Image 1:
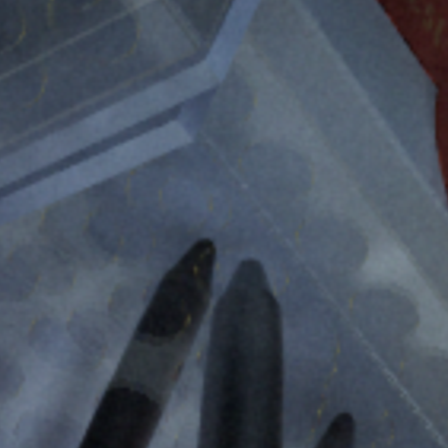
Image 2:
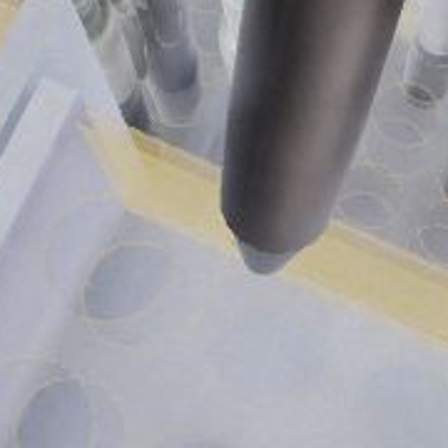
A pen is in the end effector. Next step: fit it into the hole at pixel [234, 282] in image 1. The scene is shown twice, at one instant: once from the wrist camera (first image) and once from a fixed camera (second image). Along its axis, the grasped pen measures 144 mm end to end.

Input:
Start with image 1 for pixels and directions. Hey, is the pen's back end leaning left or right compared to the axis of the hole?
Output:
Right
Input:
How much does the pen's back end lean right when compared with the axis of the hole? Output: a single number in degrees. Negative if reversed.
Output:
9
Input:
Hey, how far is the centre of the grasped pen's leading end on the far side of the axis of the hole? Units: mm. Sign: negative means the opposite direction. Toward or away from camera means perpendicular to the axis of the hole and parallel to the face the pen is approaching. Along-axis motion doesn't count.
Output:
-6.4
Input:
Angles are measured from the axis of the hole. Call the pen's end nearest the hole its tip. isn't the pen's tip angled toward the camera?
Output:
no
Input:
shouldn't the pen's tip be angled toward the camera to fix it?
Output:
yes
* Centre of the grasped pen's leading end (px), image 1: (250, 265)
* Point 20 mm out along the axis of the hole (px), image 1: (201, 373)
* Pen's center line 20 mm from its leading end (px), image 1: (245, 344)
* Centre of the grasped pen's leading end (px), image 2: (263, 260)
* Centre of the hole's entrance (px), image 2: (266, 330)
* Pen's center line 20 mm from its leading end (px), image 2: (284, 167)
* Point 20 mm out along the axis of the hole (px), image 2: (266, 300)
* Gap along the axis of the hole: 2.1 mm
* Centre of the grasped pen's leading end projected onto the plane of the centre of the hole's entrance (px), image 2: (263, 263)
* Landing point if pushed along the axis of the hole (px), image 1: (253, 256)
